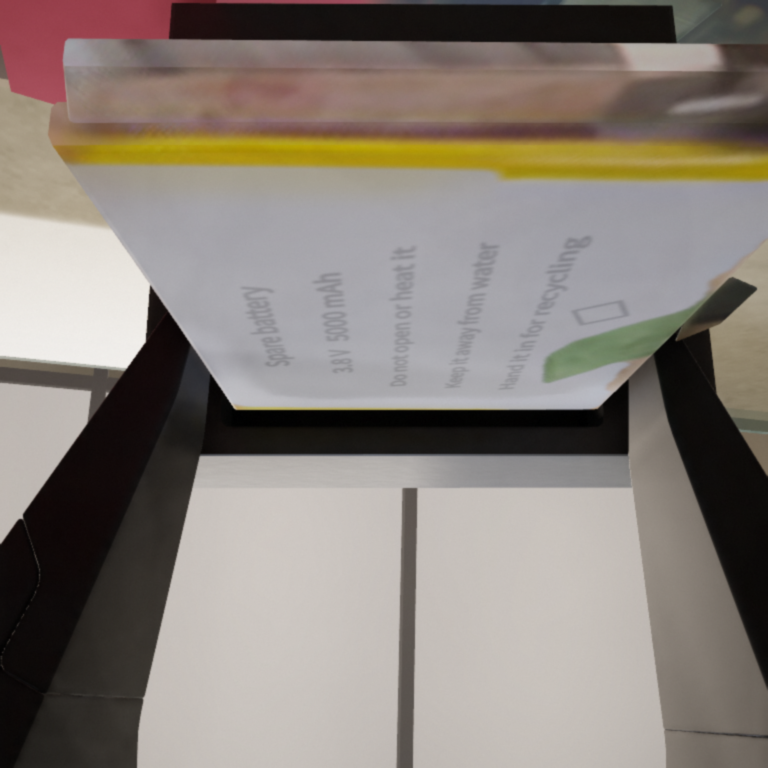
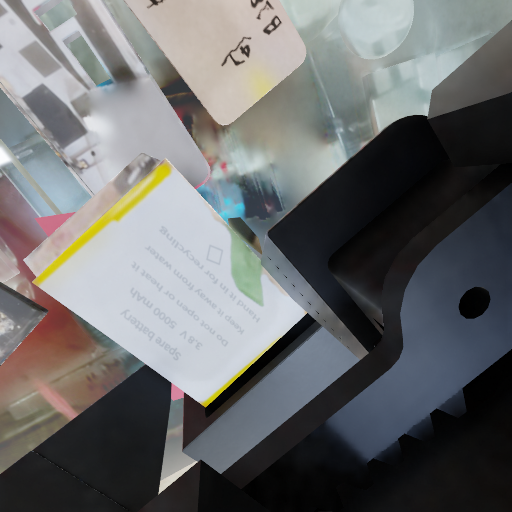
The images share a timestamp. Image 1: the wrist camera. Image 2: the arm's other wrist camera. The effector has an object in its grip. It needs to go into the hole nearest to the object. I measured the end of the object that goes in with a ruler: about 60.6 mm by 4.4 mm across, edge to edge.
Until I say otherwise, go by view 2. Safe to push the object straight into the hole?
Yes. It's lined up and straight, so slide it straight in.
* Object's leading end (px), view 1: (415, 399)
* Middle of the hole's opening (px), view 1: (412, 401)
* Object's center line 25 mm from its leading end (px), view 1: (421, 353)
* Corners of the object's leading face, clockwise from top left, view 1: (240, 386), (590, 387), (591, 412), (239, 411)
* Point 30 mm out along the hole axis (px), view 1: (421, 345)
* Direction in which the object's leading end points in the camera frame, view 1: [0.00, 0.27, 0.96]
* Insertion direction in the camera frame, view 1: [-0.01, 0.28, 0.96]
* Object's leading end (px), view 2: (256, 358)
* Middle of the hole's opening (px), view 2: (260, 362)
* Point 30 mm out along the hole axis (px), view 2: (213, 320)
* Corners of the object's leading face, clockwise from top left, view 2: (206, 399), (304, 311), (308, 315), (207, 407)
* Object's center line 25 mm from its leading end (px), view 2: (217, 323)
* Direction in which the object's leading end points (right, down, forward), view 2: [0.64, 0.69, 0.35]
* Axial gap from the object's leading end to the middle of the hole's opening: 3.0 mm
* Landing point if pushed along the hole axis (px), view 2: (260, 362)
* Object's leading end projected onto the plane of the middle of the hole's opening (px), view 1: (414, 403)

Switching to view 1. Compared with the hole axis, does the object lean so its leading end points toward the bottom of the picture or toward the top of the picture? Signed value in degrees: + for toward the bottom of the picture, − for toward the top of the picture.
0
